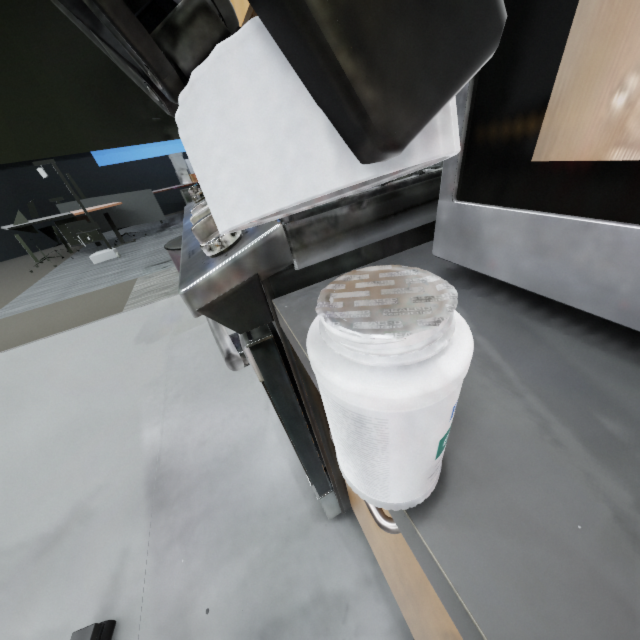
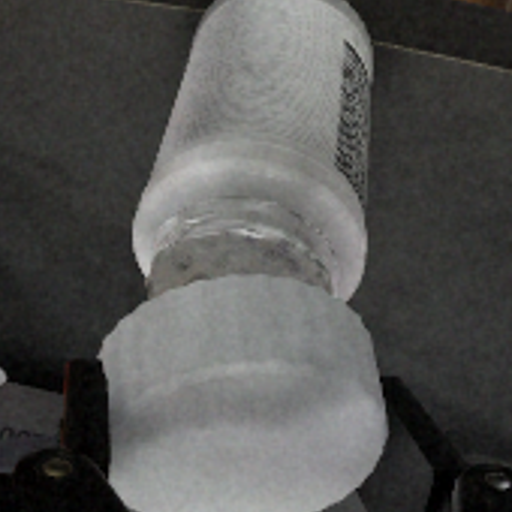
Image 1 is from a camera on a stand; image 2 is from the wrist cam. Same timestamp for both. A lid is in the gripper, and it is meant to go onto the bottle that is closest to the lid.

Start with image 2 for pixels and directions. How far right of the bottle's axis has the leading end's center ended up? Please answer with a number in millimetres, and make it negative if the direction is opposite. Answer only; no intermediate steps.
2.1
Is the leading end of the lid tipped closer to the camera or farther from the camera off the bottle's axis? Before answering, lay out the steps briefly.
Leading end at [234, 373]
10 mm back along its center line: [239, 417]
If it were straight, that would be at [225, 417]
The difference has a component of 1.3 px closer to the camera
At about 3.31 px/mm, that's 1.3 / 3.31 = 0.4 mm
Its tail end leans asin(0.4 / 10) = 2° that way, so its leading end points farther from the camera
=> Farther
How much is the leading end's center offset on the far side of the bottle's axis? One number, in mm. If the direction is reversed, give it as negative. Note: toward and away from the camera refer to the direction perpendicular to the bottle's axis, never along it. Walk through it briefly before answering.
Image 2: leading end at [234, 373], bottle at [237, 300]
Image 1: leading end at [330, 198], bottle at [381, 293]
Let g be the gap along the axis, d the offset away from image 2's camera, and s the offset to the right in image 2
s ≈ 2.1 mm
In image 2 it looks 13.2 mm out along the axis: 0.74 g + 0.68 d = 13.2
In image 1 it looks -10.8 mm across the axis (right is positive): 0.81 d - 0.59 s = -10.8
Solving: g = 28.7 mm, d = -11.8 mm
=> -11.8
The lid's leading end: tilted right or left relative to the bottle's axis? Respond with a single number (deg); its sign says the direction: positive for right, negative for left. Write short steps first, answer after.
Leading end at [234, 373]
10 mm back along its center line: [239, 417]
If it were straight, that would be at [225, 417]
The difference has a component of 13.8 px right
At about 5.68 px/mm, that's 13.8 / 5.68 = 2.4 mm
Its tail end leans asin(2.4 / 10) = 14° that way, so its leading end points left
=> -14
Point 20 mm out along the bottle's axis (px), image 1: [380, 225]
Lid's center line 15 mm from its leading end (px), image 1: [310, 120]
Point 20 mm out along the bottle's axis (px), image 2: [222, 373]
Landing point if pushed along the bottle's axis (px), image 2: [255, 263]
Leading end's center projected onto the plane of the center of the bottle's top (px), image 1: [344, 304]
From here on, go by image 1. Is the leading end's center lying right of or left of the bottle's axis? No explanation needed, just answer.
Left
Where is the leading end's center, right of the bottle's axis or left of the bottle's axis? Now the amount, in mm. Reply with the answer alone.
Left, 11.2 mm
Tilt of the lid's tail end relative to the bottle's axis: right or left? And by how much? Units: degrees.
Left, 9 degrees
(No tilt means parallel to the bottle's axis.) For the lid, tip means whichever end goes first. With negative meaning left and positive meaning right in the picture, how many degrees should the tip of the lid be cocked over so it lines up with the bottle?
-9°
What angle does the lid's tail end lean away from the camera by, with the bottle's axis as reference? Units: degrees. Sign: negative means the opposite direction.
11
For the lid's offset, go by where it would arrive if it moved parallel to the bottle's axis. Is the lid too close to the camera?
Yes.
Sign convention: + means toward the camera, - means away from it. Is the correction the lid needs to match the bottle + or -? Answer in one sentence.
The correction is -.
